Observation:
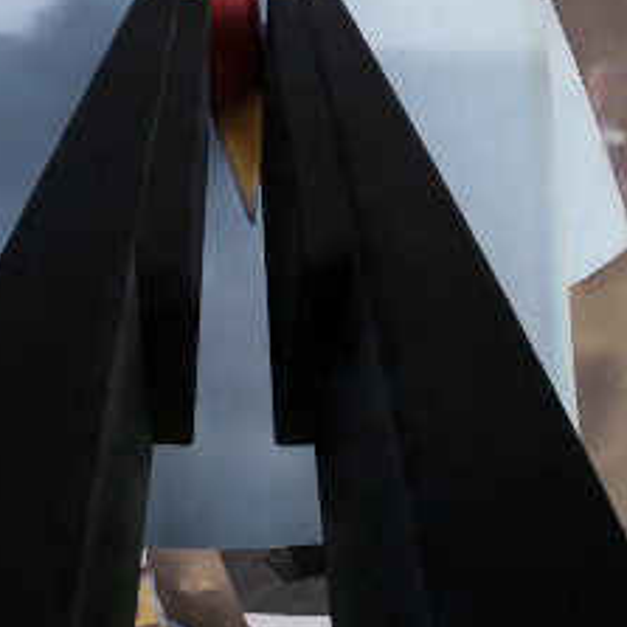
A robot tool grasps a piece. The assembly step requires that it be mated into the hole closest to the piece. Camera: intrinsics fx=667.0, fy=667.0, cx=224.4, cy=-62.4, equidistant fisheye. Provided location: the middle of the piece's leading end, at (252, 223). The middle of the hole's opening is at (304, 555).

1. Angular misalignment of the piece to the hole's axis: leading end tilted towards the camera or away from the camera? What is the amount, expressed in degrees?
Away, 2 degrees
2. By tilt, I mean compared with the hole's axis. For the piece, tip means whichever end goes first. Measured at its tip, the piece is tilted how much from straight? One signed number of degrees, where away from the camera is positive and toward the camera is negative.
+2°
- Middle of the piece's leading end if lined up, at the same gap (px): (205, 223)
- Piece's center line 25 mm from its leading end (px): (230, 28)
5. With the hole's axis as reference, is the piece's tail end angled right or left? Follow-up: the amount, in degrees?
Right, 6 degrees
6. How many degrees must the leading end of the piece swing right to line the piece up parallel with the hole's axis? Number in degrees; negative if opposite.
6
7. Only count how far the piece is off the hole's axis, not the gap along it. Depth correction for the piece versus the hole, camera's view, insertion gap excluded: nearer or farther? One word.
farther
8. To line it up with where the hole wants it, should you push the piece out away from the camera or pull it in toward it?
Push out
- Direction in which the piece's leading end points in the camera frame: [0.11, 0.99, 0.10]
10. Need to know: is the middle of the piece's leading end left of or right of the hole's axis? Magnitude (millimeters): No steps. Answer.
Right, 5.6 mm
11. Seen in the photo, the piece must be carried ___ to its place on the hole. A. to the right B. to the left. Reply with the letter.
B
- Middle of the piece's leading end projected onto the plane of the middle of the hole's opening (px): (338, 559)
